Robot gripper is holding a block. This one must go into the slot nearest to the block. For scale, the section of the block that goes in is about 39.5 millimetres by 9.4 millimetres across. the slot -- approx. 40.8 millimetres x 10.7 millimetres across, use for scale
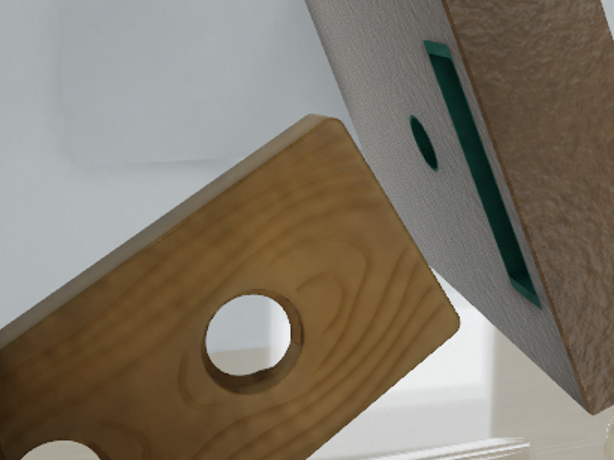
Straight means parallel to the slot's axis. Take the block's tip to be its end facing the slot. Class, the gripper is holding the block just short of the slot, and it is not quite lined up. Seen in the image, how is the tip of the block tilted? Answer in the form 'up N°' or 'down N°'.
up 12.3°
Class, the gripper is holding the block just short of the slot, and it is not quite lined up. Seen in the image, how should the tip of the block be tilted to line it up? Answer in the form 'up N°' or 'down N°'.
down 12.3°
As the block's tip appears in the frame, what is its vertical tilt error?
Tip tilted up
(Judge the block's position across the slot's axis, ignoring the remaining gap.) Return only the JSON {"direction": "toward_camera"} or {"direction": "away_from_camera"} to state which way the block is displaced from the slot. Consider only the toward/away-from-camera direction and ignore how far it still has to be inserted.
{"direction": "toward_camera"}
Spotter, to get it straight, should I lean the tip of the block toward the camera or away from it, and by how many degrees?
Toward the camera, 5.1°
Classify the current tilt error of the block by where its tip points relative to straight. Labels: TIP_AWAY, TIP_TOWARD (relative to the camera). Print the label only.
TIP_AWAY
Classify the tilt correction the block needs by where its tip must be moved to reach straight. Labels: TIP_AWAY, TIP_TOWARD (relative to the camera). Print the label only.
TIP_TOWARD
